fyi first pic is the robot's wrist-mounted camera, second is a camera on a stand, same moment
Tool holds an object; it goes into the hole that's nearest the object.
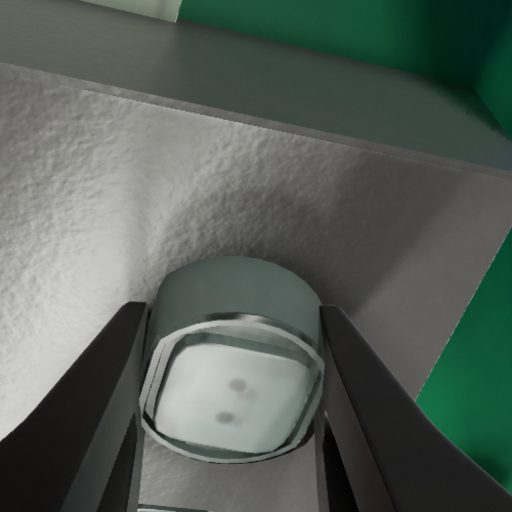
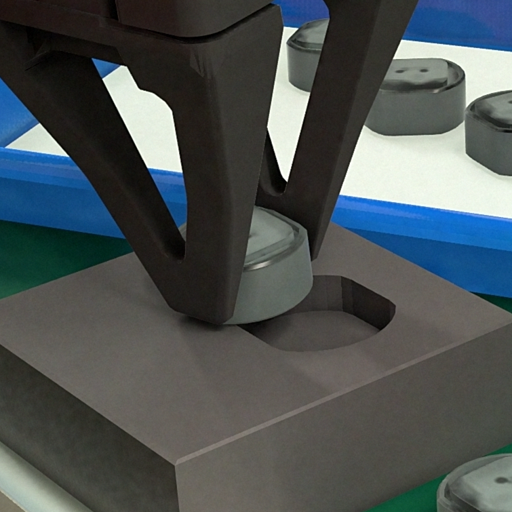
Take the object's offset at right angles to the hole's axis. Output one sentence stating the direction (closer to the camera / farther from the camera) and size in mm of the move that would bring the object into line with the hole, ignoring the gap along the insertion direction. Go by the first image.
Move it 16.3 mm farther from the camera.
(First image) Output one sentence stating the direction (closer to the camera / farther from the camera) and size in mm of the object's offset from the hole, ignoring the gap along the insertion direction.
The object is 16.3 mm closer to the camera.
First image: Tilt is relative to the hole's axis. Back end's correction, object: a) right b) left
a
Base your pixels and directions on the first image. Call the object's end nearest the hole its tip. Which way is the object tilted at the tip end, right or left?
Right
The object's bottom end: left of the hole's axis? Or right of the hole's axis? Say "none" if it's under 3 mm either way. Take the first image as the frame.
none
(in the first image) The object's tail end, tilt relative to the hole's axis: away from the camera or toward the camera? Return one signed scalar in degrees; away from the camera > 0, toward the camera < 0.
-1
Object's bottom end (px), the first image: (231, 326)
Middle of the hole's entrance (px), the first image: (240, 397)
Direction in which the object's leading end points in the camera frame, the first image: [-0.01, -0.48, 0.88]
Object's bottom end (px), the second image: (244, 292)
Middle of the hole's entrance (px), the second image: (312, 312)
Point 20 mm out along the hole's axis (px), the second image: (306, 221)
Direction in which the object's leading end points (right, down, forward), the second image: [0.09, 0.86, 0.50]
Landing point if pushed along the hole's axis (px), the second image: (245, 295)
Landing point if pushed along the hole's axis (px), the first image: (231, 322)
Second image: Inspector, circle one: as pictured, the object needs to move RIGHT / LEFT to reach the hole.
Right
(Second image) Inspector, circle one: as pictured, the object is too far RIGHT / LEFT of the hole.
Left
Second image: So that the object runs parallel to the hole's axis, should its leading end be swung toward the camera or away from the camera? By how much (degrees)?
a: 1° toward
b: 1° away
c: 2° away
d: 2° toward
d
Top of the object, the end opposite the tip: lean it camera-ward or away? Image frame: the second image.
Away
